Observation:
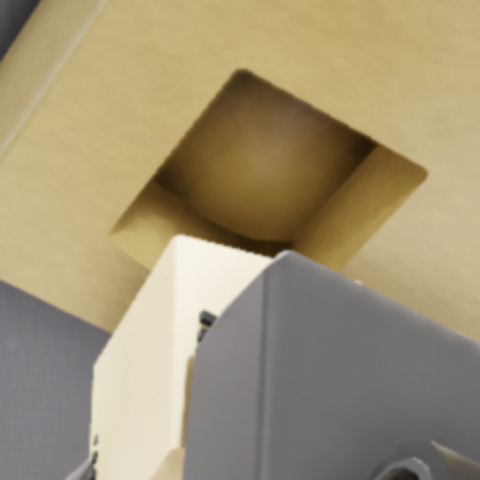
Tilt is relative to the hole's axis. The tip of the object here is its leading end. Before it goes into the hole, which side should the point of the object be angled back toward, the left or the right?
It should be angled back toward the right.
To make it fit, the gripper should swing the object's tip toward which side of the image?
Right
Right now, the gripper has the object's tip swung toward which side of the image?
Left
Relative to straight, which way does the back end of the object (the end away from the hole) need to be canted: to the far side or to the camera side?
Camera side
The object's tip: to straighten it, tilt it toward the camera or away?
Away, by 8.9°.
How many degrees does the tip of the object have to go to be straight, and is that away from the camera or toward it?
8.9°, away from the camera
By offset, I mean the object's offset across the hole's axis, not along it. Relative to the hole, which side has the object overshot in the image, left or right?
Left
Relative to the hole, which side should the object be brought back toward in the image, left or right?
Right
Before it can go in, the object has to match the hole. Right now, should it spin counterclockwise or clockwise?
clockwise
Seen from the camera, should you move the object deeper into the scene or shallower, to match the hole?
Shallower
